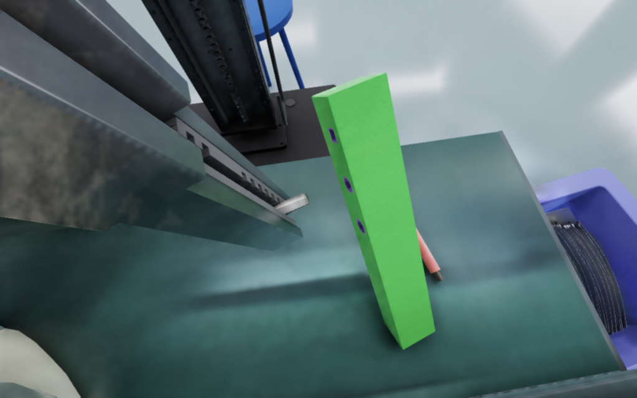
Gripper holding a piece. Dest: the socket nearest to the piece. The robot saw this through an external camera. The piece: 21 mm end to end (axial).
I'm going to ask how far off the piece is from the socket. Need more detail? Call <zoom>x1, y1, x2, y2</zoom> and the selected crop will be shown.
<zoom>260, 150, 380, 270</zoom>
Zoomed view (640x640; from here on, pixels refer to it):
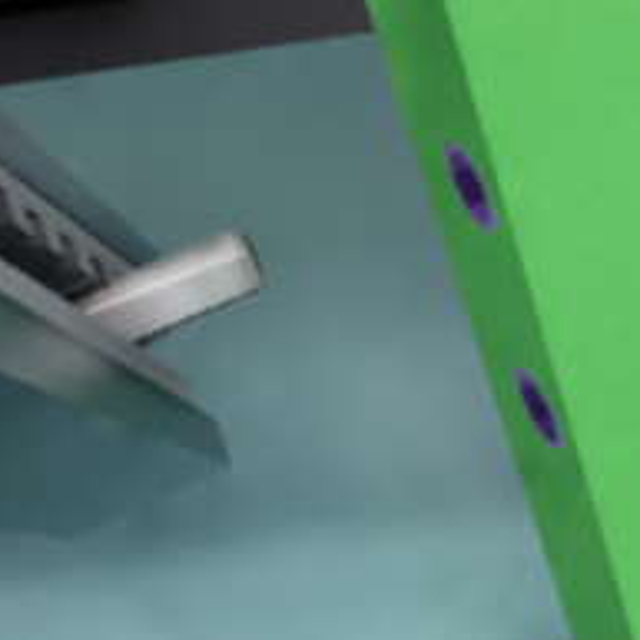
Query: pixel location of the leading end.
(254,257)
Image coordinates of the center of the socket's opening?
(469,188)
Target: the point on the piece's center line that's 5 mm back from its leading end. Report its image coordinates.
(179,289)
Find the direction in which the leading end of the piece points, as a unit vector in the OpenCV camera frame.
[0.92, -0.39, -0.06]
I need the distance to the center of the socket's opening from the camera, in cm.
8.1 cm
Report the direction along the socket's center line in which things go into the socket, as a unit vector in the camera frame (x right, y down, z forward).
[0.90, -0.41, 0.14]
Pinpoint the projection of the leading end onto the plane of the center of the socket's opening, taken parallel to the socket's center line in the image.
(446,170)
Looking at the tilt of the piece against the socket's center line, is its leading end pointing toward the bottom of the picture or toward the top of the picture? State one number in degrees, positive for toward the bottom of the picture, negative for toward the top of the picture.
1
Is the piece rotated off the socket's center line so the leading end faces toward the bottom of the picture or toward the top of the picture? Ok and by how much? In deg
down, 1°
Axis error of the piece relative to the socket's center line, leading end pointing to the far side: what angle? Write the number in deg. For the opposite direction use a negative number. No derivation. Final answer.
-11
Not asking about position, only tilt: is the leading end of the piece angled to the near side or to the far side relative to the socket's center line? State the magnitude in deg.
near side, 11°
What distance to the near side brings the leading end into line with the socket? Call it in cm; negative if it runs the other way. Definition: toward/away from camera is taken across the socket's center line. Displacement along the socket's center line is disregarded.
0.31
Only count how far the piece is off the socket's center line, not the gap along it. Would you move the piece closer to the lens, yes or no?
Yes
